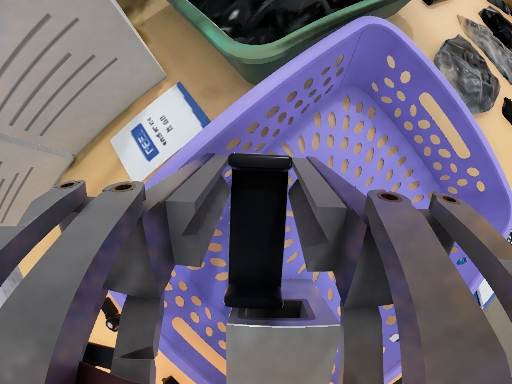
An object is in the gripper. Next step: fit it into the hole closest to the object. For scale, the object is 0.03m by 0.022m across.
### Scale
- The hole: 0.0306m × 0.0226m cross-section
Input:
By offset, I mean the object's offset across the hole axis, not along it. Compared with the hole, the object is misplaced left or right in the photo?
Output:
Left
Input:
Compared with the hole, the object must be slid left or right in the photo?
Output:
Right
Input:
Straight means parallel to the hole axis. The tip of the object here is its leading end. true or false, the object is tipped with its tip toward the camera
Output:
false
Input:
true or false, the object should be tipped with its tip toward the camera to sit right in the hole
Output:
true
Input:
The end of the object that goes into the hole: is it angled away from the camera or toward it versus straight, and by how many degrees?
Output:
Away from the camera, 5°
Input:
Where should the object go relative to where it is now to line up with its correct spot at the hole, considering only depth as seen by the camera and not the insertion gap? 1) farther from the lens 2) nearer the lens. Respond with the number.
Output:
2
